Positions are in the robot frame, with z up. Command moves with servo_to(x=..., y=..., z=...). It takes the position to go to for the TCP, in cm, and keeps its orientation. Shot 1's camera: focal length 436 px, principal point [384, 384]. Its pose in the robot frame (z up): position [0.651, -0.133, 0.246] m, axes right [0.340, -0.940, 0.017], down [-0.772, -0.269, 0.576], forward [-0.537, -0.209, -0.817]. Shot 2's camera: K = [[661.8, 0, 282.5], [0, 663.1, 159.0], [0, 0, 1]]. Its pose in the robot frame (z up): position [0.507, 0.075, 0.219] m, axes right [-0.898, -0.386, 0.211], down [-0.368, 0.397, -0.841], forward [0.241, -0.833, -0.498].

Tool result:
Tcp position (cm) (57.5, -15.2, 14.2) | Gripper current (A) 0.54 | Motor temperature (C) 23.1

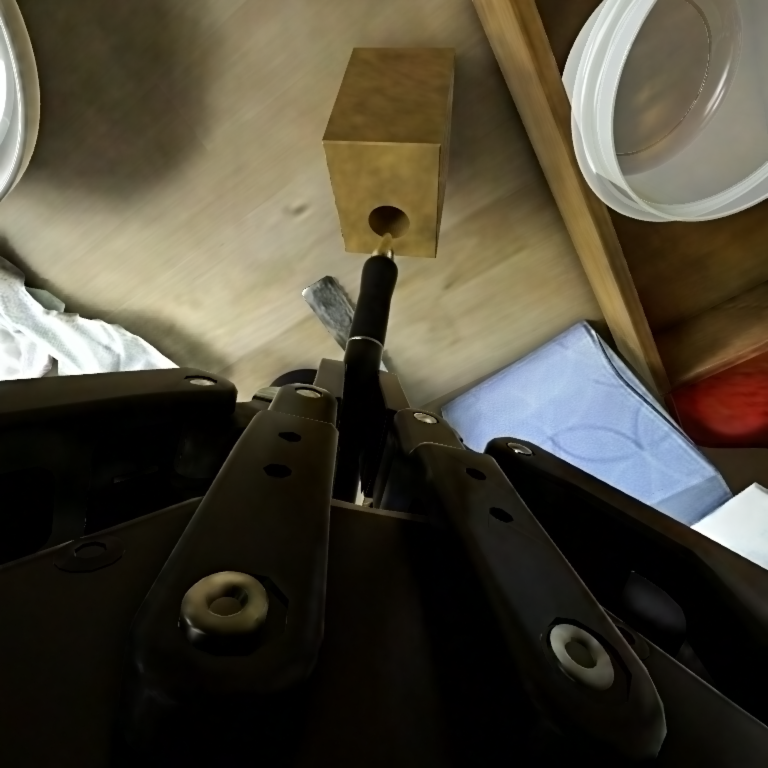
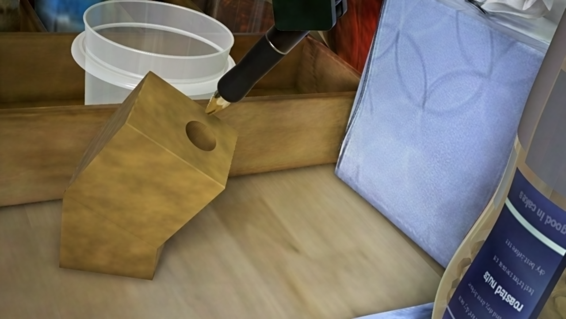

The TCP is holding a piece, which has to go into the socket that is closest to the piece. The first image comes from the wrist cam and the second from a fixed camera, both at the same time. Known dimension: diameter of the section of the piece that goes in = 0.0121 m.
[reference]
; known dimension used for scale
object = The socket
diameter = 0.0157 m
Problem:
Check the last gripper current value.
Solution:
0.54 A
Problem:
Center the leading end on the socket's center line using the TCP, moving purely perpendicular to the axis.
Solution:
servo_to(x=57.1, y=-15.2, z=14.0)
